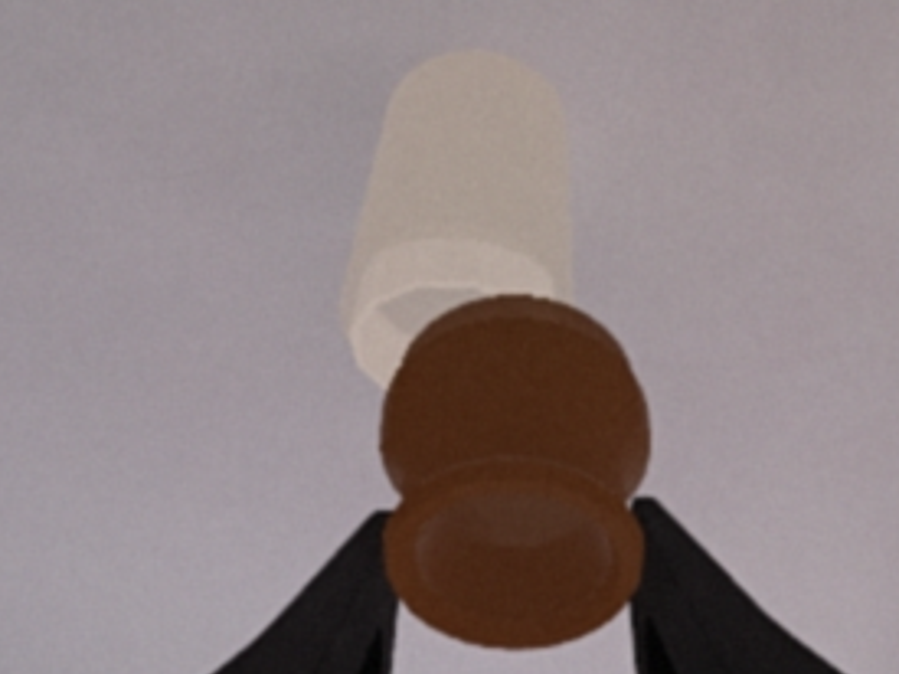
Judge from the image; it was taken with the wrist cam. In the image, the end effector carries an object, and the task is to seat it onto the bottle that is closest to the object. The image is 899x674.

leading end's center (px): x=515, y=395
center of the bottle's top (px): x=453, y=350
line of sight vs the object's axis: 39°
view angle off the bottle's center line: 52°
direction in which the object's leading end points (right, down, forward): [0.03, -0.49, 0.87]
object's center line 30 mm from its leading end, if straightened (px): x=509, y=580
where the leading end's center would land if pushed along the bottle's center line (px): x=516, y=358

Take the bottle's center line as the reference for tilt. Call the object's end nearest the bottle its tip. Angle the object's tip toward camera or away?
toward

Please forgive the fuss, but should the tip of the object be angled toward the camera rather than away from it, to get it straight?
Yes
